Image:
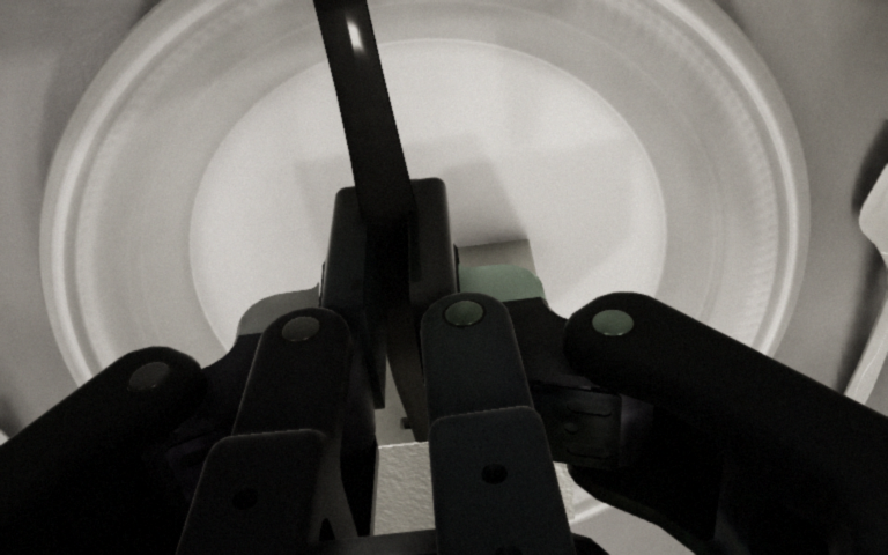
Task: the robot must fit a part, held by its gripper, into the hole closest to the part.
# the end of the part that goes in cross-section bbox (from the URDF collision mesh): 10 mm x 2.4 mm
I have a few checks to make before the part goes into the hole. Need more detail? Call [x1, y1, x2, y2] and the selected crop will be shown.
[350, 290, 550, 490]
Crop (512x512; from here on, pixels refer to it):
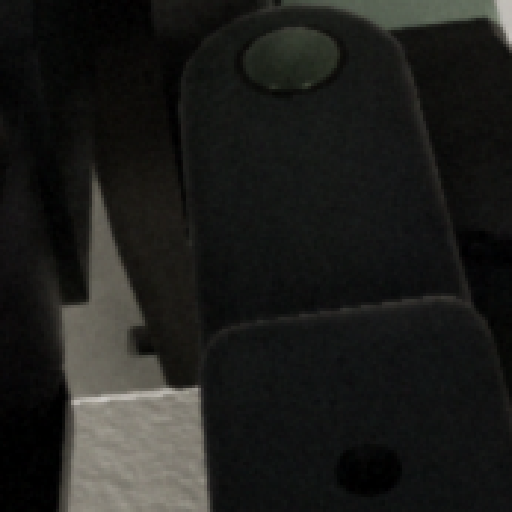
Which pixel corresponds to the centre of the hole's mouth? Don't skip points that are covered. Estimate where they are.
[189, 335]
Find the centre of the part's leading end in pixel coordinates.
[211, 379]
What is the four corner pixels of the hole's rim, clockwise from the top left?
[128, 326], [250, 313], [252, 344], [127, 358]
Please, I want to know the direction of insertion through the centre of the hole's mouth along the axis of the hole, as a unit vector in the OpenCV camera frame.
[0.13, 0.81, 0.58]
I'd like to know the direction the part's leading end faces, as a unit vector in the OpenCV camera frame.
[0.12, 0.72, 0.69]
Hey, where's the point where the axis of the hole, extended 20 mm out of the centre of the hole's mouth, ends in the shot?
[156, 175]
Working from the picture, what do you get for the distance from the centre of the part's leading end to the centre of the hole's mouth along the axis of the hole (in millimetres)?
2 mm
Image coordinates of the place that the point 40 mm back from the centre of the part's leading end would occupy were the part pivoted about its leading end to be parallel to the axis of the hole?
[139, 25]
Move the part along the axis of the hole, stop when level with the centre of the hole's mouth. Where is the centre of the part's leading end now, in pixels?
[214, 397]
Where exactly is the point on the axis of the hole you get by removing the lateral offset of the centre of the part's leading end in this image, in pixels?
[185, 317]
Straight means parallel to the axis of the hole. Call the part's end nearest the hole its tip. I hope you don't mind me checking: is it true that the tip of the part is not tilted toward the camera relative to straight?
Yes
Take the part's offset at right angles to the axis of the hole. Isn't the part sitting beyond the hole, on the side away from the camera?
No
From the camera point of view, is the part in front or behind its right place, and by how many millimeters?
In front, 8 mm
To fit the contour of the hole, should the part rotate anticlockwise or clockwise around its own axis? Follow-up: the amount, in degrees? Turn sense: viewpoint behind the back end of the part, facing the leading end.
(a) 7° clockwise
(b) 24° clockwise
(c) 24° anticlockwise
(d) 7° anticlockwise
a
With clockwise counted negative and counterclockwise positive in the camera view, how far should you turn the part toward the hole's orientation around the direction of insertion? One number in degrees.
-7°
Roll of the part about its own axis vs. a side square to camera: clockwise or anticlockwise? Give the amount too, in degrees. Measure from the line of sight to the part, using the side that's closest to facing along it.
clockwise, 2°
